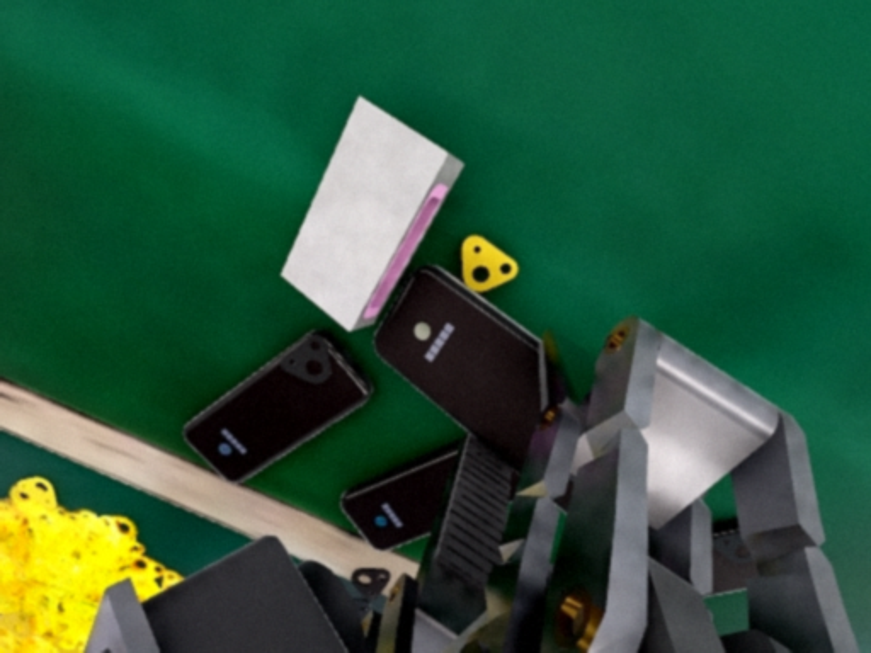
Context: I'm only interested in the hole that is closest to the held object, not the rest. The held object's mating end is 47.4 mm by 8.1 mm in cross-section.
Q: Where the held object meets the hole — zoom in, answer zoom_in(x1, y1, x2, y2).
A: zoom_in(300, 90, 660, 450)
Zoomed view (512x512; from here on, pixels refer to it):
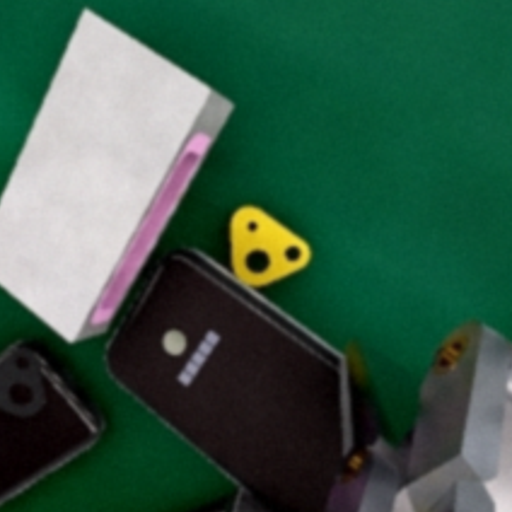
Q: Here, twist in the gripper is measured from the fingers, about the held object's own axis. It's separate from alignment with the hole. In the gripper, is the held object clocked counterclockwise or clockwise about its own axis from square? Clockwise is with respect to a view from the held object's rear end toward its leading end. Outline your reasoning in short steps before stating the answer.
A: Across its leading end, its midline runs from (104, 354) to (168, 248)
Square in the fingers, that would run from (107, 353) to (166, 248)
So it's rolled about 4° clockwise
Answer: clockwise
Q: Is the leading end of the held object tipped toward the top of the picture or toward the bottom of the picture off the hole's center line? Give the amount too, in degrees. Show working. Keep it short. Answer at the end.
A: Leading end at (135, 303)
50 mm back along its center line: (267, 405)
If it were straight, that would be at (267, 405)
The difference has a component of 0.1 px toward the bottom of the picture
At about 3.53 px/mm, that's 0.1 / 3.53 = 0.0 mm
Its rear end leans asin(0.0 / 50) = 0° that way
Answer: 0 degrees
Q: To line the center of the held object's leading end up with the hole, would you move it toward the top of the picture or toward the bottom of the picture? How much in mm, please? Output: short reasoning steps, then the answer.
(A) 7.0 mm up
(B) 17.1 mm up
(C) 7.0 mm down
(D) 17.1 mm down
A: Leading end at (135, 303), hole at (146, 235)
Gap along the axis ≈ 1.2 mm
Pushed straight in, it lands at (132, 300)
Its miss has a component of 60.1 px toward the bottom of the picture
Scale that way ≈ 3.51 px/mm
Offset = 60.1 / 3.51 = 17.1 mm
Answer: B
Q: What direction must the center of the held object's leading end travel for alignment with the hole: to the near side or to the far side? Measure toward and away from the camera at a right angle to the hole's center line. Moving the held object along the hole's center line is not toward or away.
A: near side
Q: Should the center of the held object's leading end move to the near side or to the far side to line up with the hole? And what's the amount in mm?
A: near side, 21.6 mm
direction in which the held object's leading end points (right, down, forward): [-0.77, -0.59, 0.24]
